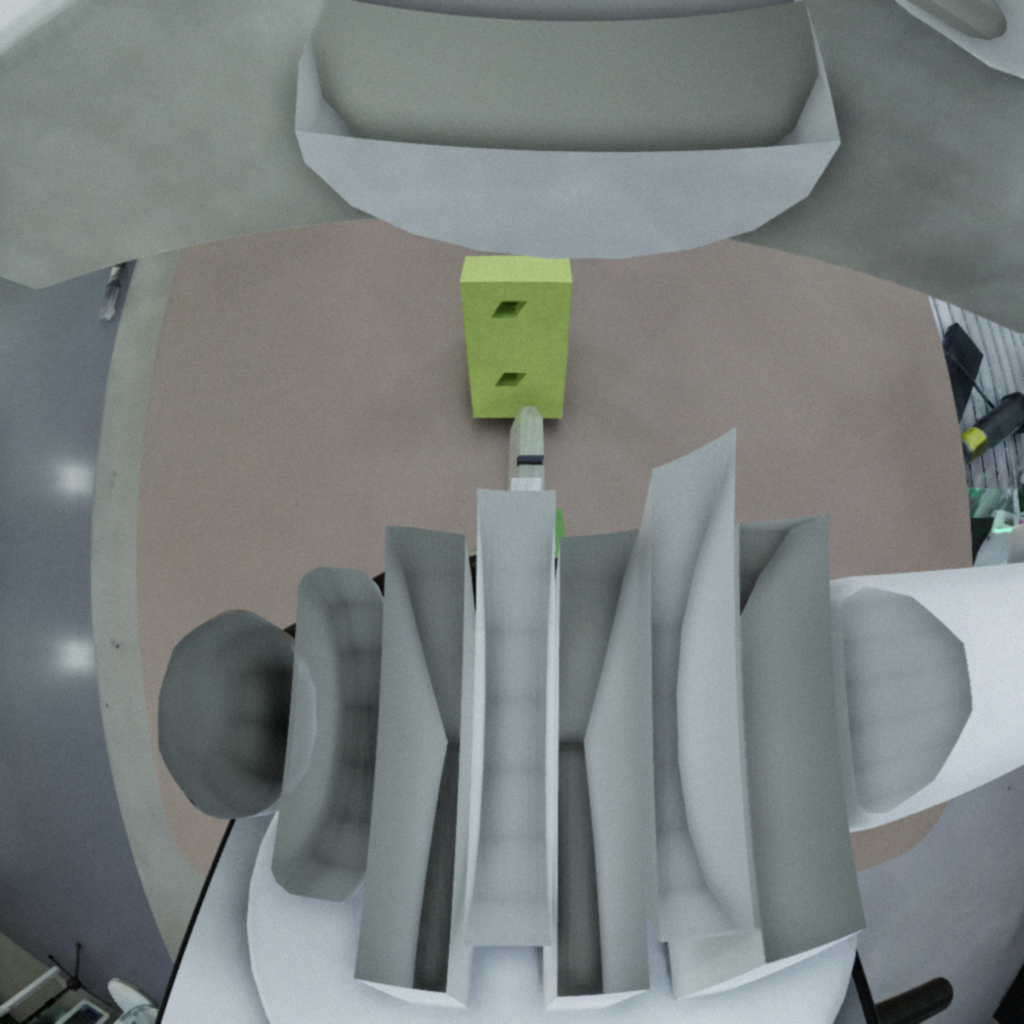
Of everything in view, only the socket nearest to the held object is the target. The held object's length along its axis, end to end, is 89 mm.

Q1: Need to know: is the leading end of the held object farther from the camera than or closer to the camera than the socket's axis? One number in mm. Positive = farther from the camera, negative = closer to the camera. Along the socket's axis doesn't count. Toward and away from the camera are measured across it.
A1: 8.9

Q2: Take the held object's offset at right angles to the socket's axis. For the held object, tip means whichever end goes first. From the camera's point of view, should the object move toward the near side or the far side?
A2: Toward the near side.

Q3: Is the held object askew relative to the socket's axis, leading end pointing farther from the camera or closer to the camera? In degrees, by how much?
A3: 7° farther

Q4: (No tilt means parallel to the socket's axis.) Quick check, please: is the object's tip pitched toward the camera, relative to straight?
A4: No

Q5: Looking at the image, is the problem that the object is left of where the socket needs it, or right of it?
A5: It's right of it.

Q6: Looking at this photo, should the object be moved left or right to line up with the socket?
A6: It should be moved left.

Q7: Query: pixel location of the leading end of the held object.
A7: (526, 409)

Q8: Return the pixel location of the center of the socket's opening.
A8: (510, 379)

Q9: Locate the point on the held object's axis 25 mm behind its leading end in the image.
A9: (526, 442)

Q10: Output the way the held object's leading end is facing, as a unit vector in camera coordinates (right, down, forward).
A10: [0.03, -0.75, 0.66]

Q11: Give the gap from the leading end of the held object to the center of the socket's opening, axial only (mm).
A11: 11.4
